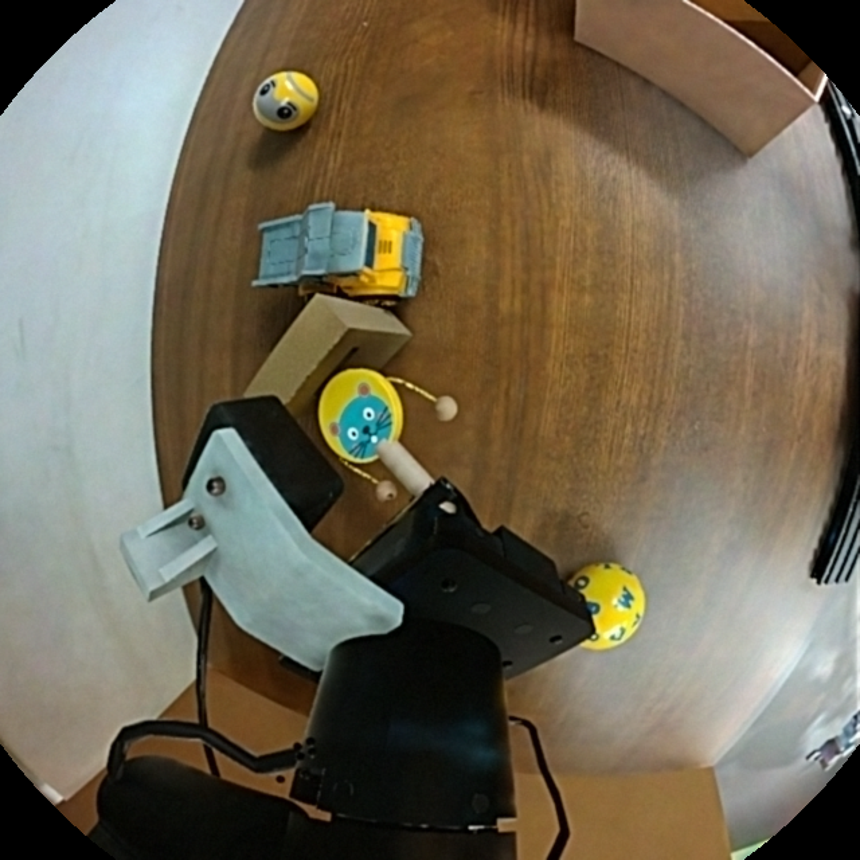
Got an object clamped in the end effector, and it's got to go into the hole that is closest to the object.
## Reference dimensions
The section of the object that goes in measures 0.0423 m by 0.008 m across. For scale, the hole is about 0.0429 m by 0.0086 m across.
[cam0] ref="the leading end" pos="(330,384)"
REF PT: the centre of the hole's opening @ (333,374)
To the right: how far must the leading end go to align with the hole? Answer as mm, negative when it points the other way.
+5
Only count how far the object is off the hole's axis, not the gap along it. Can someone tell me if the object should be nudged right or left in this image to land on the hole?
It should be nudged right.
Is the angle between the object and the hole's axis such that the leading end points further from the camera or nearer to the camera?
further
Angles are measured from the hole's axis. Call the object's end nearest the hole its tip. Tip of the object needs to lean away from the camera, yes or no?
No
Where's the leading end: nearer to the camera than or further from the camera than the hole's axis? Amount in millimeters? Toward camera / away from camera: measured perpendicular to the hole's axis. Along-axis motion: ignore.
Hard to tell from this view: somewhere between 3 mm nearer and 7 mm further. I'd look again from closer, or from another side.
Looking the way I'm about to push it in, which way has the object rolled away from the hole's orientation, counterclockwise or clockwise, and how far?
Counterclockwise, 3°.
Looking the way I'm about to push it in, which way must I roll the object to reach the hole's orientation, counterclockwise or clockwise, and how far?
Clockwise, 3°.
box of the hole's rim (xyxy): [308, 347, 360, 400]
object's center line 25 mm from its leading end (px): (357,415)
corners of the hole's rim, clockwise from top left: (352,347), (360,347), (315,398), (308,400)
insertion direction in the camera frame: [-0.67, -0.74, 0.03]
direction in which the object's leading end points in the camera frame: [-0.68, -0.71, 0.16]
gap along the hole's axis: 3 mm
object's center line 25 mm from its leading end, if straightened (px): (358,416)
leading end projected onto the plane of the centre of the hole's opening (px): (327,380)
